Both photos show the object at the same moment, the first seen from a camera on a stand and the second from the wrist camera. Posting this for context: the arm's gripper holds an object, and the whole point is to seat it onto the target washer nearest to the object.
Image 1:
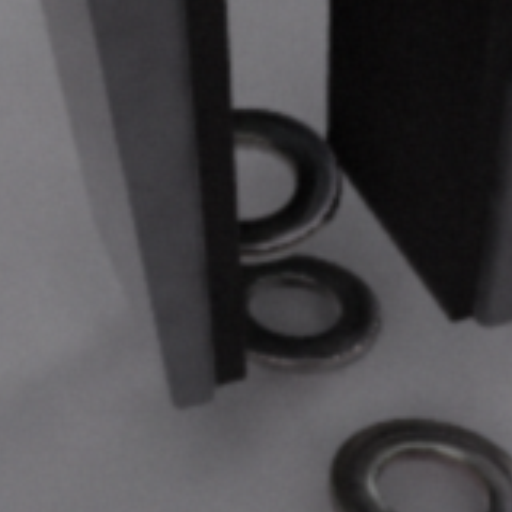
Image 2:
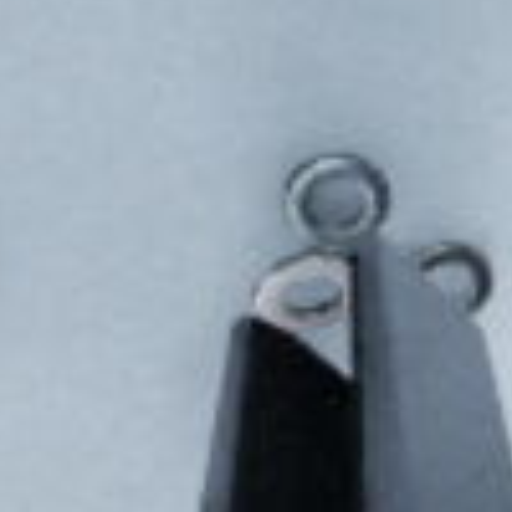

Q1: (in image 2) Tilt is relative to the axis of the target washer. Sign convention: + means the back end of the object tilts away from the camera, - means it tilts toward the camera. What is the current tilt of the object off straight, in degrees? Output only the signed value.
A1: +18

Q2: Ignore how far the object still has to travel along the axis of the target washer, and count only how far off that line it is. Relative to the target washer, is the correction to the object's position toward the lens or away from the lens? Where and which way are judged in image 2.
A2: Toward the lens

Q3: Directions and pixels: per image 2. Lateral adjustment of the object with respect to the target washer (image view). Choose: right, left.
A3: Right

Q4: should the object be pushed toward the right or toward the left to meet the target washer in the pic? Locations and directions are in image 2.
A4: toward the right
